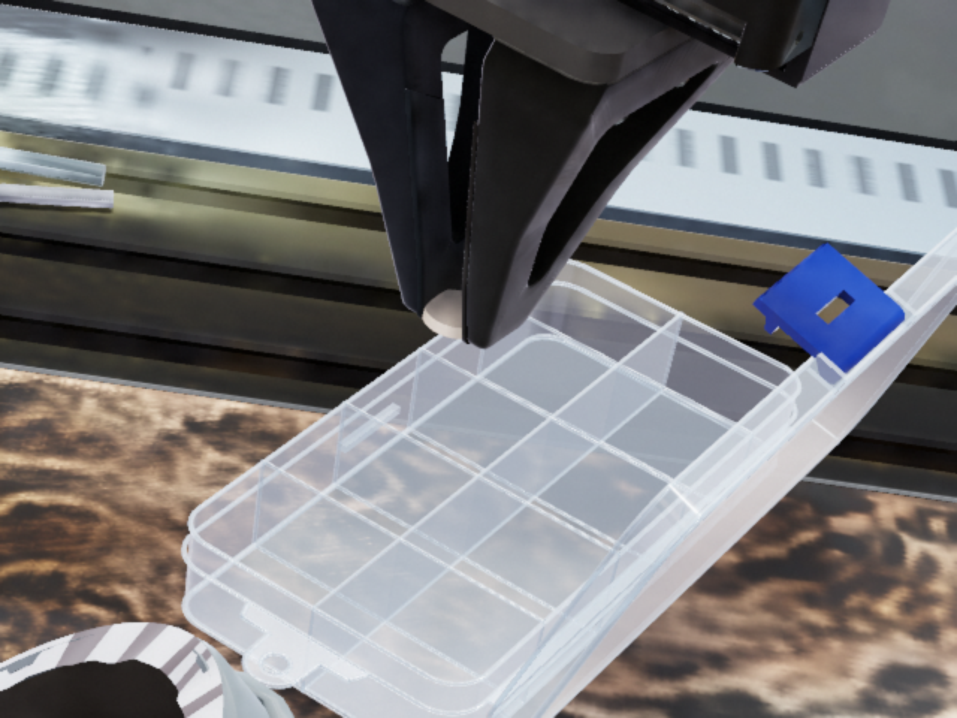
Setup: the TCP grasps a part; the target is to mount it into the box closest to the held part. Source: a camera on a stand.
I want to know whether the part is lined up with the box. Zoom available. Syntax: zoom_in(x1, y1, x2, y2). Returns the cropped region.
zoom_in(150, 180, 590, 620)
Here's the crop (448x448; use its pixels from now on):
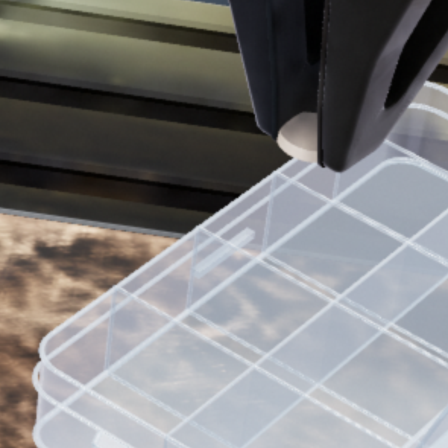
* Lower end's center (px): (308,148)
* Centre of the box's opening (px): (303,235)
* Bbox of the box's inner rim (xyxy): [201, 174, 404, 300]
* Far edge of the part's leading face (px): (311,129)
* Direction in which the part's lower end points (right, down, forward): [-0.18, 0.80, 0.57]
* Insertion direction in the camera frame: [-0.15, 0.80, 0.57]
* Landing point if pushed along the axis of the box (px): (289,251)

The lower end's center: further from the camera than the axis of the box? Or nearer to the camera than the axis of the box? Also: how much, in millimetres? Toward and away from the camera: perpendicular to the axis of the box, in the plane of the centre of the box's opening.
Nearer, 5.6 mm
